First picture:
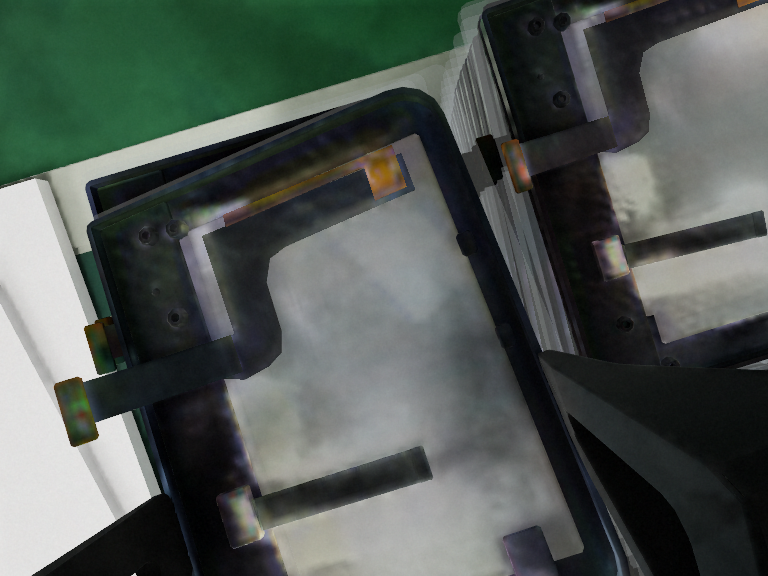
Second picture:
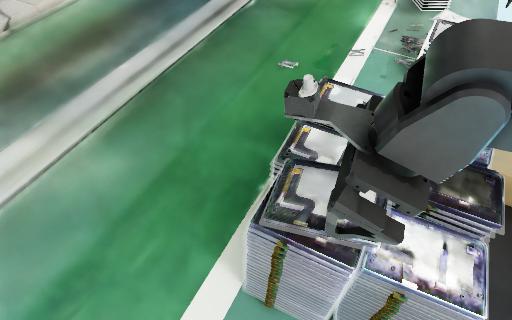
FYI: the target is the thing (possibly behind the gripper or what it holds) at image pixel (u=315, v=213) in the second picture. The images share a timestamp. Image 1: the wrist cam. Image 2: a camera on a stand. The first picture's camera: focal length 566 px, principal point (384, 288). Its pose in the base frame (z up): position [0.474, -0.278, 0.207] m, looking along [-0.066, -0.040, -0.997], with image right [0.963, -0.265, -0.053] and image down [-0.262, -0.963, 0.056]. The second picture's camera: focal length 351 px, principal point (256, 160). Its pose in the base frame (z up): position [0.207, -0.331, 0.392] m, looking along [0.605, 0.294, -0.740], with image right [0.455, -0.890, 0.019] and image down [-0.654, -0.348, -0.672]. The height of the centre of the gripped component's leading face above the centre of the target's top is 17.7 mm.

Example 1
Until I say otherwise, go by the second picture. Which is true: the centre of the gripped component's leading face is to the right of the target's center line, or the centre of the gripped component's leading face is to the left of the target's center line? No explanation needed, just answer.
Right

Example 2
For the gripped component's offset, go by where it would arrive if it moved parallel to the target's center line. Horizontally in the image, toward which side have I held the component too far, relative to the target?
The right.

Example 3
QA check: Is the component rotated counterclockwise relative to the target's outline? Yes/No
Yes

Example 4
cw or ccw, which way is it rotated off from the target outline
ccw

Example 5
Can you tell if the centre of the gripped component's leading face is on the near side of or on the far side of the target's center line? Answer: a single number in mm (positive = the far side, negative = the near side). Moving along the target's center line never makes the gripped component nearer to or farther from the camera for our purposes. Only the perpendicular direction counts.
9.4

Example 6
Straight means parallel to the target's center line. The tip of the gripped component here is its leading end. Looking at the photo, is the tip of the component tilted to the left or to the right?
To the right.
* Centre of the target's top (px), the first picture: (304, 354)
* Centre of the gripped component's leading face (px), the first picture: (343, 391)
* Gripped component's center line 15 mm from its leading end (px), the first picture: (326, 398)
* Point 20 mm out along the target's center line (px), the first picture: (288, 369)
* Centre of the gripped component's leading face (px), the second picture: (328, 200)
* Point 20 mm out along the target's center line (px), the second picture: (317, 202)
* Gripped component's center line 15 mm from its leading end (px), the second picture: (328, 191)
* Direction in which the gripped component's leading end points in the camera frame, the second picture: [0.16, 0.67, 0.72]
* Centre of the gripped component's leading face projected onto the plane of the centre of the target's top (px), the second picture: (325, 209)
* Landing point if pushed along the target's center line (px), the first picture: (351, 375)
